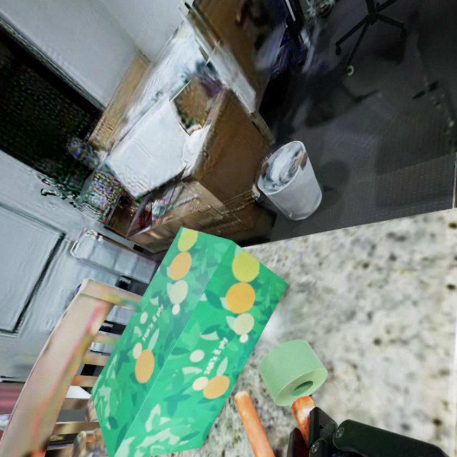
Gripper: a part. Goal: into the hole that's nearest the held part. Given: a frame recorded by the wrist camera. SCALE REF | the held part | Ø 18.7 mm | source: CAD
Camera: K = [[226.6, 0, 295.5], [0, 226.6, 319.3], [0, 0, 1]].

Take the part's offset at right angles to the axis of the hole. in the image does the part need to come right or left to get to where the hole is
right
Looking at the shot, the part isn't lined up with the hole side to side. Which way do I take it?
Right
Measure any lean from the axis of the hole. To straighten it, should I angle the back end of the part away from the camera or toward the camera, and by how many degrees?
Away from the camera, 14 degrees
